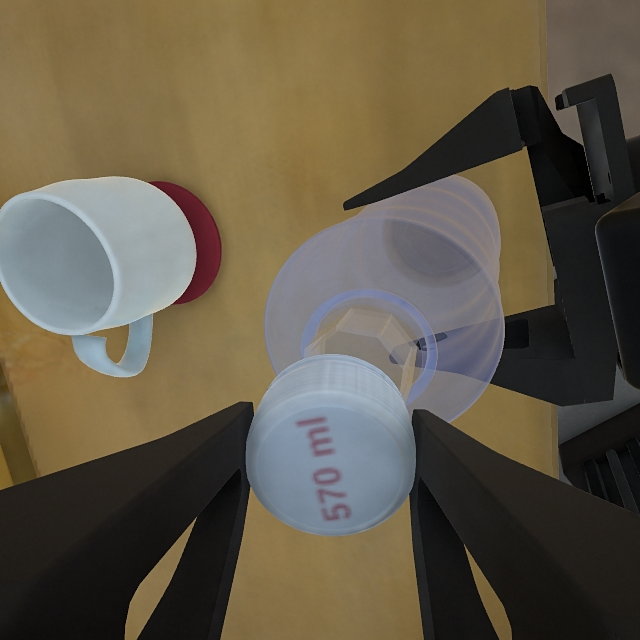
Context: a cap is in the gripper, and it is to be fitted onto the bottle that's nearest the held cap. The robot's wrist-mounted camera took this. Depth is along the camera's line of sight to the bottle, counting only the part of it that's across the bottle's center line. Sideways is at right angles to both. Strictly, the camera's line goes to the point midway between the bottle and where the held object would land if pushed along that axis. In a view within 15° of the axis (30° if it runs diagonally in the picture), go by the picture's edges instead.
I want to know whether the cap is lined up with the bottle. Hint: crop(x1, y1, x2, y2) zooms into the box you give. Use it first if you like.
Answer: crop(220, 270, 460, 510)
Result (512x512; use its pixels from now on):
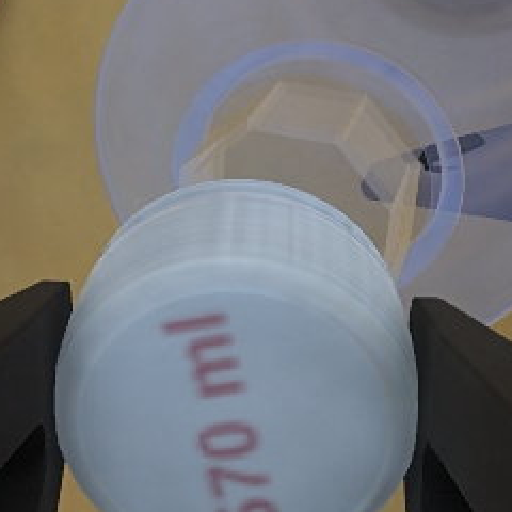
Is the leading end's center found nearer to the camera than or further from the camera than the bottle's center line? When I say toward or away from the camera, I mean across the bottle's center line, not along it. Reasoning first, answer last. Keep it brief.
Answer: Leading end at (241, 319), bottle at (283, 232)
Gap along the axis ≈ 15.5 mm
Pushed straight on, it lands at (277, 255)
Its miss has a component of 23.6 px further from the camera
Scale that way ≈ 7.77 px/mm
Offset = 23.6 / 7.77 = 3.0 mm
Answer: further
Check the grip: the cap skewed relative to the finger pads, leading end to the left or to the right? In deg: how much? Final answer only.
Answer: 0°
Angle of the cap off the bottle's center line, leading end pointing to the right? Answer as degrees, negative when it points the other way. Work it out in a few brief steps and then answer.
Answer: Leading end at (241, 319)
10 mm back along its center line: (237, 374)
If it were straight, that would be at (213, 368)
The difference has a component of 23.5 px to the right
At about 10.64 px/mm, that's 23.5 / 10.64 = 2.2 mm
Its back end leans asin(2.2 / 10) = 13° that way, so its leading end points to the left
Answer: -13
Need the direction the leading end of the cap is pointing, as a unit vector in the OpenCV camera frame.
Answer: [0.06, -0.35, 0.94]
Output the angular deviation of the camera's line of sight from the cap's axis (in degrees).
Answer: 31°
